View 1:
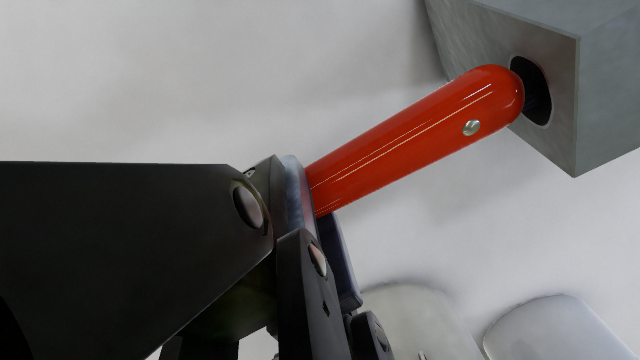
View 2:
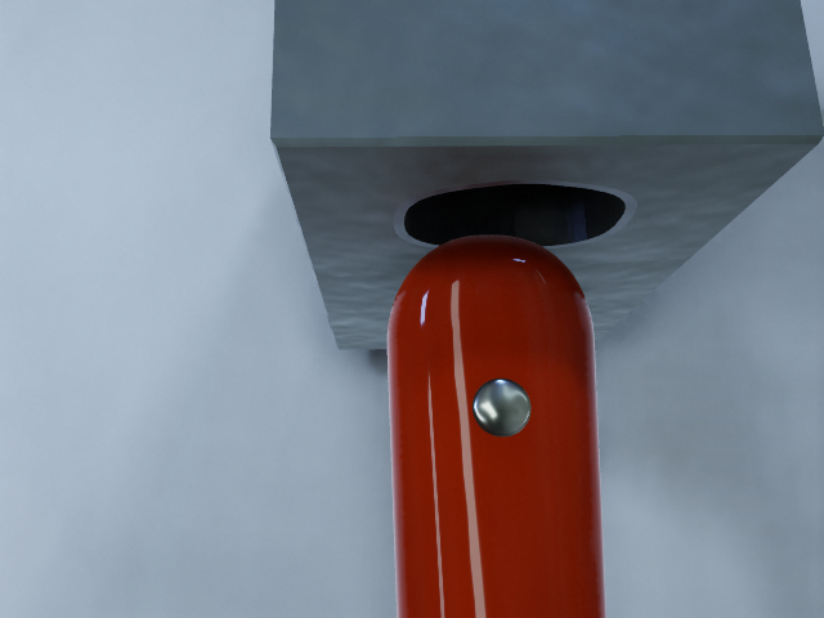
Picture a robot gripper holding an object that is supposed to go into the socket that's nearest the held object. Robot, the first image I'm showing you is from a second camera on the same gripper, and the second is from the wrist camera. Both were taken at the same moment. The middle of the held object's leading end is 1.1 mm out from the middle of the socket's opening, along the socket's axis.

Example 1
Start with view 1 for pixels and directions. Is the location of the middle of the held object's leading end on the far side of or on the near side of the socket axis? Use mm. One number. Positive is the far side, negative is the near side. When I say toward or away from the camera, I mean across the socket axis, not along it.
0.2
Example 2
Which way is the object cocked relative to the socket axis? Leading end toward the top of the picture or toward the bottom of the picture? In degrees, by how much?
down, 1°
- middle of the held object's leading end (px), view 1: (518, 83)
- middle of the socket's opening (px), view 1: (529, 92)
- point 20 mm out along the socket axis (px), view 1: (455, 131)
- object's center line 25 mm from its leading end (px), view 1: (427, 131)
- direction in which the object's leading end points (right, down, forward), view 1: [0.87, -0.46, -0.18]
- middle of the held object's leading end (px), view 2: (485, 240)
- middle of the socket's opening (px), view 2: (512, 219)
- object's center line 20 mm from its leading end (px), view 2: (493, 458)
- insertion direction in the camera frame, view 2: [-0.02, -0.96, 0.27]
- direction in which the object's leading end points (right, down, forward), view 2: [-0.01, -0.97, 0.25]
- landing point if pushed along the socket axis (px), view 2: (484, 229)
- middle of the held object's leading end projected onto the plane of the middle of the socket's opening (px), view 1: (522, 81)
